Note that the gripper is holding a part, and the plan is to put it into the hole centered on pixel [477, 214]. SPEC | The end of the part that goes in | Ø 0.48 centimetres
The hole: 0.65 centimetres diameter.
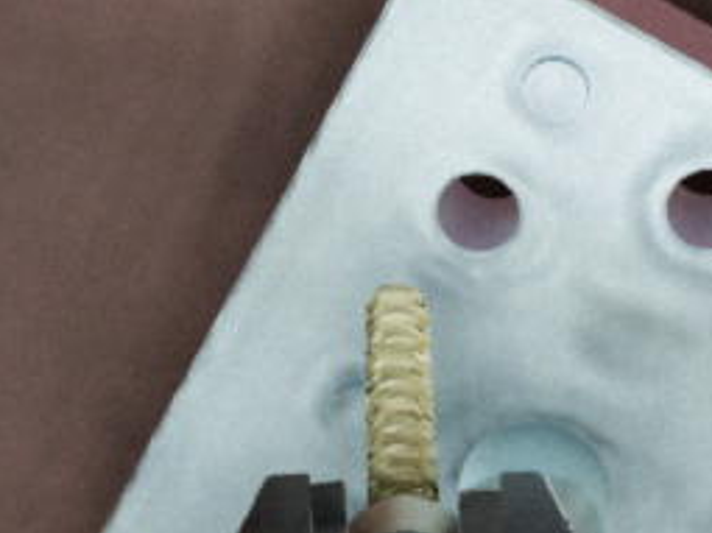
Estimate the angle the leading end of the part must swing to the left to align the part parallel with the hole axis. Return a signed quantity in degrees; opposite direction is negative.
-11
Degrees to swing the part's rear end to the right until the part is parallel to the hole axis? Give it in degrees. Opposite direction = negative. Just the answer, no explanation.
-11
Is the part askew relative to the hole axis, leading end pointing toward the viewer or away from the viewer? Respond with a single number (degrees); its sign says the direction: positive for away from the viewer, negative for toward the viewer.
-5
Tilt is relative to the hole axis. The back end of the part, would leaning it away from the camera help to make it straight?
No
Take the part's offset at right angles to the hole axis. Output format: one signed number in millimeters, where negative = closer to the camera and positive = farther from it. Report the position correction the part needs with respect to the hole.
-7.6
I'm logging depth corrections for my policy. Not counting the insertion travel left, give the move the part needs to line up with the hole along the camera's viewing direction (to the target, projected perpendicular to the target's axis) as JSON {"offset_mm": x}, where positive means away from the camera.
{"offset_mm": -7.6}
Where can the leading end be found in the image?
(396, 301)
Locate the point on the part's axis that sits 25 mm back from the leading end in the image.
(403, 496)
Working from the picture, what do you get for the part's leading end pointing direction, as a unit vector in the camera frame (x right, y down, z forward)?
[-0.01, -0.55, 0.84]
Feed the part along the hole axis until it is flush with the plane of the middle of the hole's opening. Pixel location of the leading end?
(402, 283)
